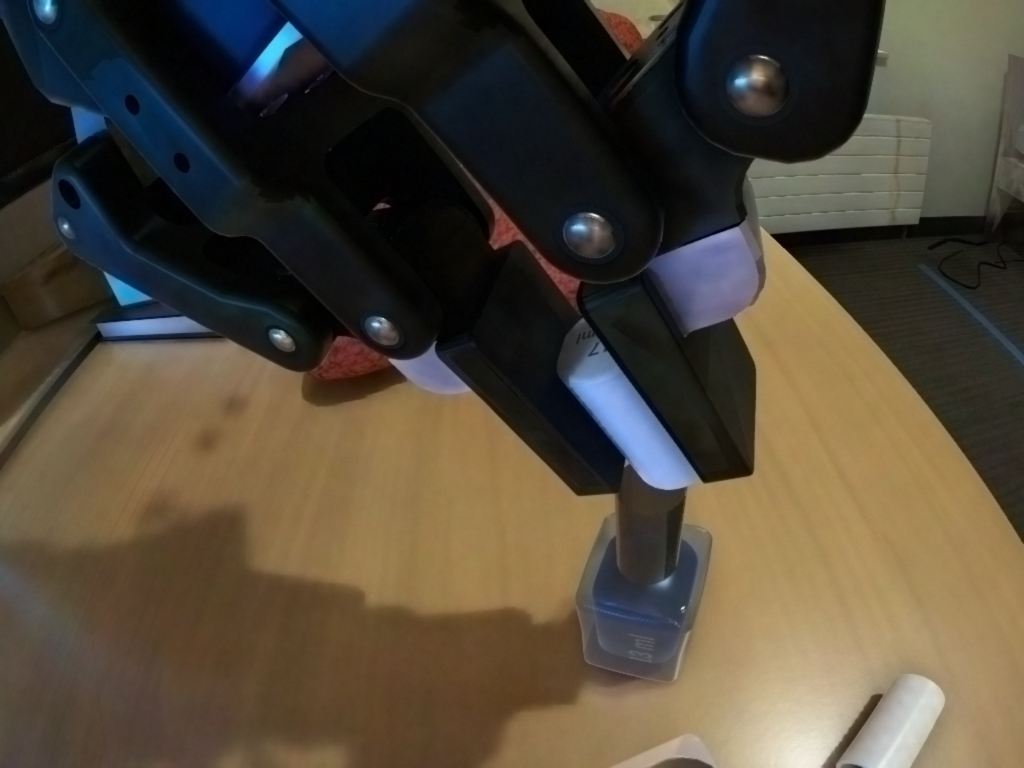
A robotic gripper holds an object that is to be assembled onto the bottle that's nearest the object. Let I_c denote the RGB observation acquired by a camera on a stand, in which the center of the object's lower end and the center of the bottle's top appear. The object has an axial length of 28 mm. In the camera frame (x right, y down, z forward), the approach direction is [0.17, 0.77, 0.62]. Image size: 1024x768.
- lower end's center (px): (680, 446)
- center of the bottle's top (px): (650, 485)
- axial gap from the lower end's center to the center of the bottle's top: 7.0 mm
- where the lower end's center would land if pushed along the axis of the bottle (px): (678, 473)

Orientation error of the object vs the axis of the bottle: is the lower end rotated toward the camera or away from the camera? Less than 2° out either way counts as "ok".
away

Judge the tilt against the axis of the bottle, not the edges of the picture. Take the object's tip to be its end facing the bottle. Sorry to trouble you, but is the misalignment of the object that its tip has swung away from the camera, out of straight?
Yes

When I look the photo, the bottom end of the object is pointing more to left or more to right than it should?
right

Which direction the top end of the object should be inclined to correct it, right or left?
It should be inclined to the right.

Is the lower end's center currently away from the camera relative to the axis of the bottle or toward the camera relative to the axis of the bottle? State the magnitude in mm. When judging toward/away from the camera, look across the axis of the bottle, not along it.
away, 3.1 mm
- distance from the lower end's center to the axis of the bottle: 5.8 mm
